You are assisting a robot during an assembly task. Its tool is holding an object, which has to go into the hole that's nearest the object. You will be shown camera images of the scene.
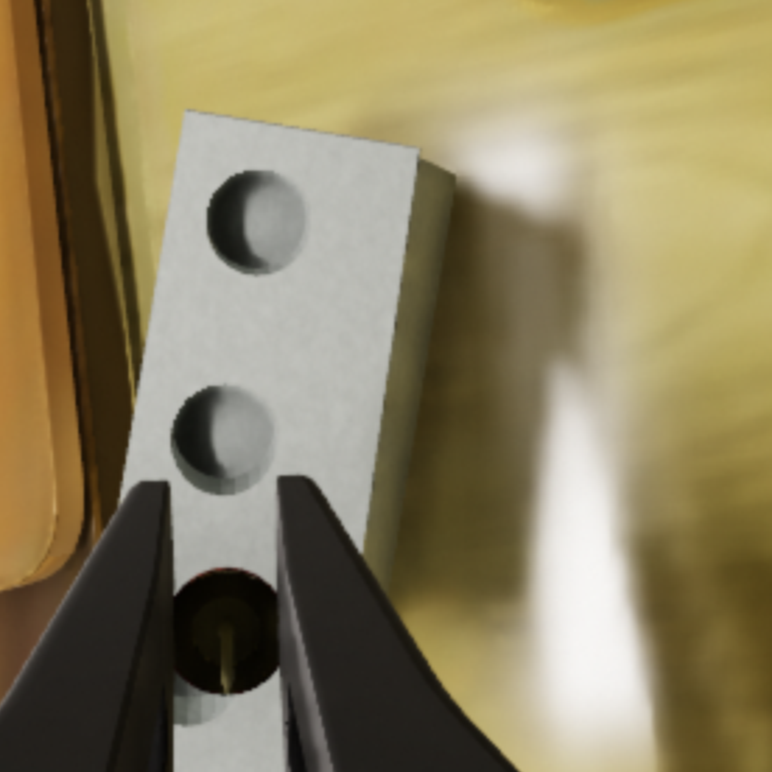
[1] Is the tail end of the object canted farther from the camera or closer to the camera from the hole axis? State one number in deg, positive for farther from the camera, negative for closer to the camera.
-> +8

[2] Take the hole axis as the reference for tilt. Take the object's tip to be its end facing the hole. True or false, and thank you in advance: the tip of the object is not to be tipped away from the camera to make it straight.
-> False

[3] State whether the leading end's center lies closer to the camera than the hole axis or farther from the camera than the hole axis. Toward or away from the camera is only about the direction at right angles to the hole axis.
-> Farther

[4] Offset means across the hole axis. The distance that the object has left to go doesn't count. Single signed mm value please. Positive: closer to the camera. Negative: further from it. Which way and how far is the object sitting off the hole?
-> -5.8
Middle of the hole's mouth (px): (223, 439)
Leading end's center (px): (226, 616)
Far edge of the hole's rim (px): (224, 496)
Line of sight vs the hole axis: 15 degrees
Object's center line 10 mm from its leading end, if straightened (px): (227, 670)
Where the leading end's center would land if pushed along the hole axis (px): (224, 491)
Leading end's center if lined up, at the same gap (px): (225, 546)
